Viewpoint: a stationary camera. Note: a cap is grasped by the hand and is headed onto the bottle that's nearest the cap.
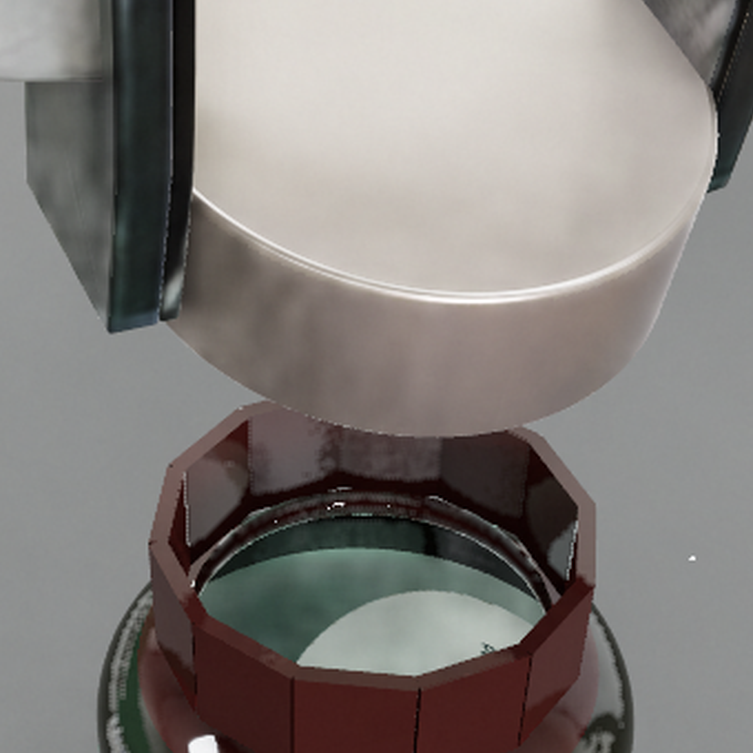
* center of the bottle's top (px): (376, 523)
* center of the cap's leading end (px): (397, 221)
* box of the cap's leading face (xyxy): [115, 34, 666, 438]
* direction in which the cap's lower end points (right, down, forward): [-0.17, 0.50, 0.85]
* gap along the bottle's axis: 30.1 mm
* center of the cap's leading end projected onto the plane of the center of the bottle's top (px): (384, 457)

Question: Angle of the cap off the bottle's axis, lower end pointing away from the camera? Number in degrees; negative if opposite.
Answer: 10

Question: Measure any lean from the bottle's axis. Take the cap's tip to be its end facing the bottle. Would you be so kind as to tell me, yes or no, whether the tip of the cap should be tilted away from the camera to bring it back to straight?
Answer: No

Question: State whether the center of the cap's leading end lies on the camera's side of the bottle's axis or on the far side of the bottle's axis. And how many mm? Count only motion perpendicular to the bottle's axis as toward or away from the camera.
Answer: far side, 10.8 mm

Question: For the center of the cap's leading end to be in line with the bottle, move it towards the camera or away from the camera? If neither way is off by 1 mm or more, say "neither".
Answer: towards

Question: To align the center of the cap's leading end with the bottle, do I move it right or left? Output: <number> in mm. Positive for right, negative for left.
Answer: -0.5
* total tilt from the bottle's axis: 11°
